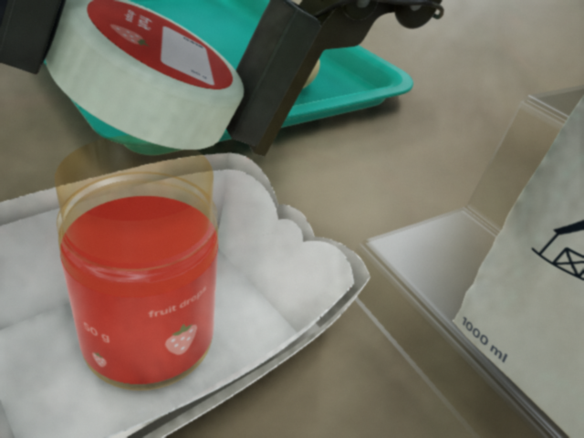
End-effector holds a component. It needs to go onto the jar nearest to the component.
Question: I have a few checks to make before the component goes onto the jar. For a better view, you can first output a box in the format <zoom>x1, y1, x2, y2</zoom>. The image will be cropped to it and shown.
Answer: <zoom>10, 0, 310, 300</zoom>
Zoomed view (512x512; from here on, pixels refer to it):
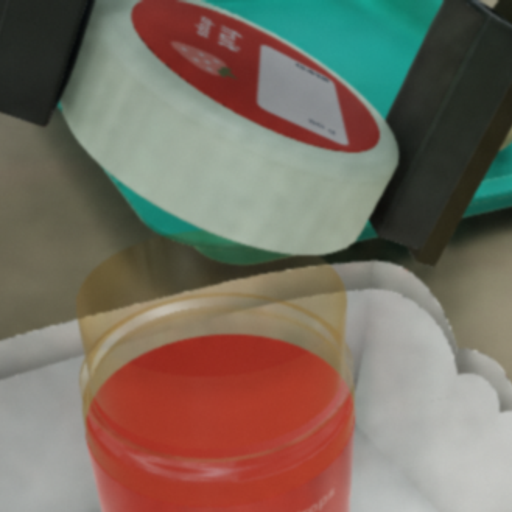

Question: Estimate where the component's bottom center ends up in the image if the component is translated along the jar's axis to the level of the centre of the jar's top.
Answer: (229, 255)

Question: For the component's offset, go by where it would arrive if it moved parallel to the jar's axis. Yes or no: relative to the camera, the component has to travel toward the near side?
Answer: Yes

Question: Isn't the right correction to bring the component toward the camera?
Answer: Yes

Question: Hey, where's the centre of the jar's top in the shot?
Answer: (216, 294)

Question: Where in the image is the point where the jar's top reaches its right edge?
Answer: (347, 288)

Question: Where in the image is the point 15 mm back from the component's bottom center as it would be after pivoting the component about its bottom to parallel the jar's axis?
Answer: (217, 78)

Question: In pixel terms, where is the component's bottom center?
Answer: (223, 160)

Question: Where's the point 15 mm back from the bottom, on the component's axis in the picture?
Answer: (256, 87)

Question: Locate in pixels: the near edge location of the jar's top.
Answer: (221, 376)

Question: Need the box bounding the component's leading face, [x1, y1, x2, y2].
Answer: [59, 71, 360, 257]

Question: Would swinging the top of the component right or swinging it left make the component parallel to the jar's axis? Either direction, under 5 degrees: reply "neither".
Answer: left

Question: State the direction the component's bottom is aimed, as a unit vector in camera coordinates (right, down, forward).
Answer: [-0.52, 0.72, 0.46]
